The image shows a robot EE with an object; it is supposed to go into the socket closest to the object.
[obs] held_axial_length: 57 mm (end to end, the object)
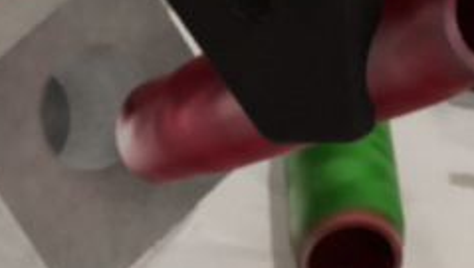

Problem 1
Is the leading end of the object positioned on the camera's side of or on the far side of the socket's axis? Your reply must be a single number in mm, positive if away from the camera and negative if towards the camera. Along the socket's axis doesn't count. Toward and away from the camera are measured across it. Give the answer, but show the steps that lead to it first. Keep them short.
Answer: Leading end at [162, 131], socket at [95, 106]
Gap along the axis ≈ 5.4 mm
Pushed straight in, it lands at [136, 136]
Its miss has a component of 33.8 px away from the camera
Scale that way ≈ 6.75 px/mm
Offset = 33.8 / 6.75 = 5.0 mm
So: 5.0
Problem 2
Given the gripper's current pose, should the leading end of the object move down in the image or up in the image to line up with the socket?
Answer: up
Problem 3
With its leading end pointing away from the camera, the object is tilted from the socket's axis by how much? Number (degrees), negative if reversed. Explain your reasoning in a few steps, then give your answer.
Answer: Leading end at [162, 131]
50 mm back along its center line: [449, 28]
If it were straight, that would be at [448, 74]
The difference has a component of 12.4 px away from the camera
At about 7.16 px/mm, that's 12.4 / 7.16 = 1.7 mm
Its rear end leans asin(1.7 / 50) = 2° that way, so its leading end points towards the camera
So: -2
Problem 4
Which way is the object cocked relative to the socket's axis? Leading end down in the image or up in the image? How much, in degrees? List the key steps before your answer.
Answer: Leading end at [162, 131]
50 mm back along its center line: [449, 28]
If it were straight, that would be at [448, 74]
The difference has a component of 45.1 px up in the image
At about 9.69 px/mm, that's 45.1 / 9.69 = 4.7 mm
Its rear end leans asin(4.7 / 50) = 5° that way, so its leading end points down in the image
So: 5 degrees down
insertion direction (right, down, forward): [-0.54, 0.11, 0.84]
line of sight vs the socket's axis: 36 degrees
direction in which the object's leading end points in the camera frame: [-0.55, 0.21, 0.81]
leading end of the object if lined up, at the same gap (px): [121, 100]
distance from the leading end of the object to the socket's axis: 6.8 mm
